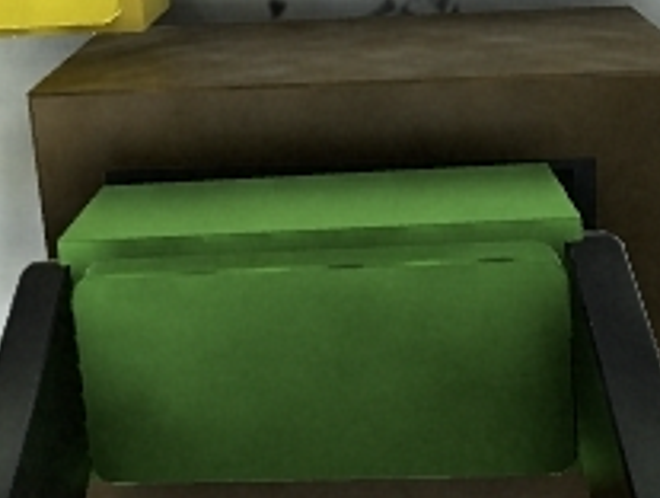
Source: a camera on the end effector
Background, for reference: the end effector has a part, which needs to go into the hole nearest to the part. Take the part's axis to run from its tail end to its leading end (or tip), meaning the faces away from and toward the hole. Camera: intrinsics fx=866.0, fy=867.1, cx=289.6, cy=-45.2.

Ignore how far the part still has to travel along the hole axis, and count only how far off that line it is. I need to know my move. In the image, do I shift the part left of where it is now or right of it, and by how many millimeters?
Right of it, 3 mm
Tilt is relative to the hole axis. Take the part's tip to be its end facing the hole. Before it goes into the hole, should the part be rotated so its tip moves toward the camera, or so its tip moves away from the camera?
It should be rotated so its tip moves toward the camera.
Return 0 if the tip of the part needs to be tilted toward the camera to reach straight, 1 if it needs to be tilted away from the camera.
0
